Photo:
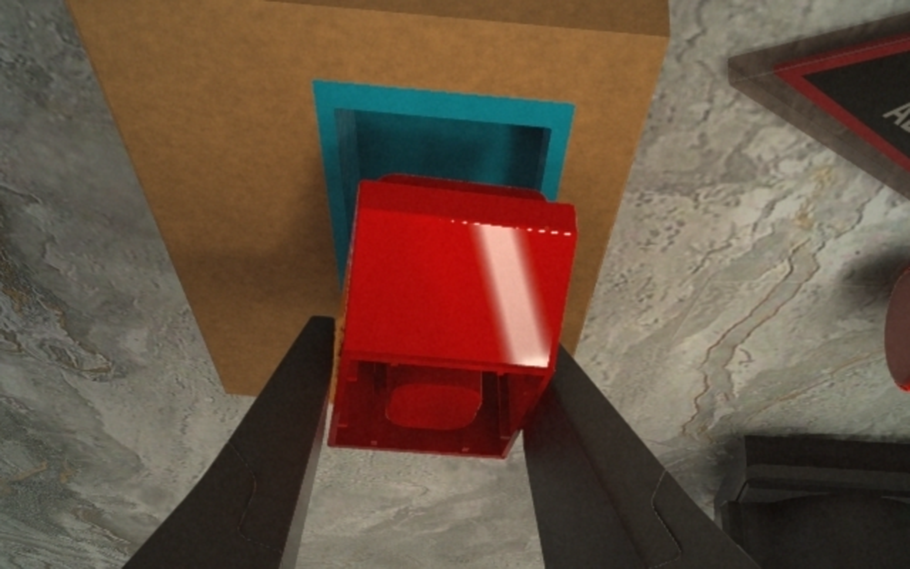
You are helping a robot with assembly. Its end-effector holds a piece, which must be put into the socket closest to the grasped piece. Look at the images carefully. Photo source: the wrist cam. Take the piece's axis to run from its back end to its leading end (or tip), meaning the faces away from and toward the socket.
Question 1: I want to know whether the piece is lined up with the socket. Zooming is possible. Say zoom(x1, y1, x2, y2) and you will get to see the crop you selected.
zoom(190, 0, 710, 520)
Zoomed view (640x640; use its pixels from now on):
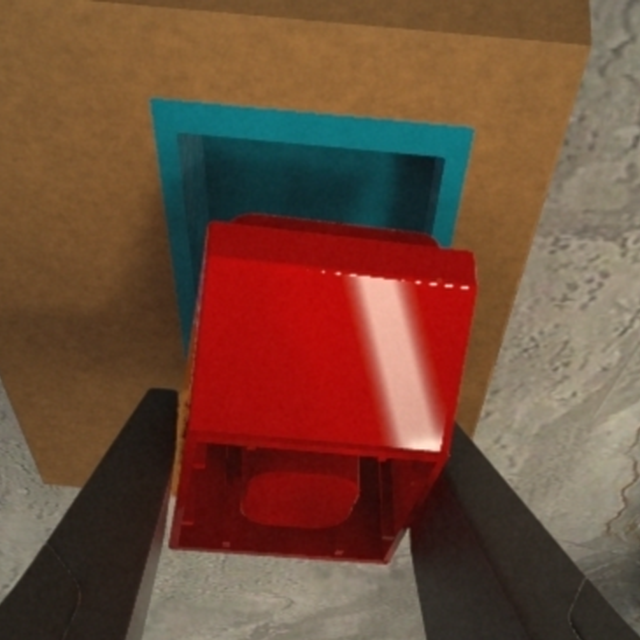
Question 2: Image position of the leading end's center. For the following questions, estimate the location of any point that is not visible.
(299, 355)
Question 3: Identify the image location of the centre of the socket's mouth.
(306, 298)
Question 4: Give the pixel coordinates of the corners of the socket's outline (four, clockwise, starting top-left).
(176, 132), (445, 157), (399, 418), (206, 399)
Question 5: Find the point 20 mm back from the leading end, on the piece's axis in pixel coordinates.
(299, 479)
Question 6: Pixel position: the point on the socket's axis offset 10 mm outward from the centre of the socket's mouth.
(298, 355)
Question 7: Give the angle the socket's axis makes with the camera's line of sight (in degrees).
55°
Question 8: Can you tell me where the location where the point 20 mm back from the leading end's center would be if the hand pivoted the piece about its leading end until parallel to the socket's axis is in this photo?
(283, 481)
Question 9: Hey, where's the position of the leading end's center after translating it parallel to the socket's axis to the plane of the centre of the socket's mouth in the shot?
(306, 299)
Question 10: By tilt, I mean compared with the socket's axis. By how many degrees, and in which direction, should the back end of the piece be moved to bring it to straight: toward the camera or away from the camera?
3°, away from the camera
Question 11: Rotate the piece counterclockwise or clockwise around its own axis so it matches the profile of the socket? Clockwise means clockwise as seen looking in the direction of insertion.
counterclockwise
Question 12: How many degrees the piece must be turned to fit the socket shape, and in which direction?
9° counterclockwise
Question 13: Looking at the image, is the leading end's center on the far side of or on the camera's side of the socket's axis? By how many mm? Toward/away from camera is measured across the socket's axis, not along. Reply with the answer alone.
far side, 0.3 mm
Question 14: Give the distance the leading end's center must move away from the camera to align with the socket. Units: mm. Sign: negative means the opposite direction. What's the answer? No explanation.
-0.3
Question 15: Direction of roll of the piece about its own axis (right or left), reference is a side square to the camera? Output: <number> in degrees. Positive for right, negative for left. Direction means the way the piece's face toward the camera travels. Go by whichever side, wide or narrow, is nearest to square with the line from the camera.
9
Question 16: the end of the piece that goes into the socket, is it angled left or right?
left
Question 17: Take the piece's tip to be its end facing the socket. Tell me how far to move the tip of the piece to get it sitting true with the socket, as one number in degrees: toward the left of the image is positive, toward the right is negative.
-6°
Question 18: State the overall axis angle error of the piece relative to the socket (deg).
6°
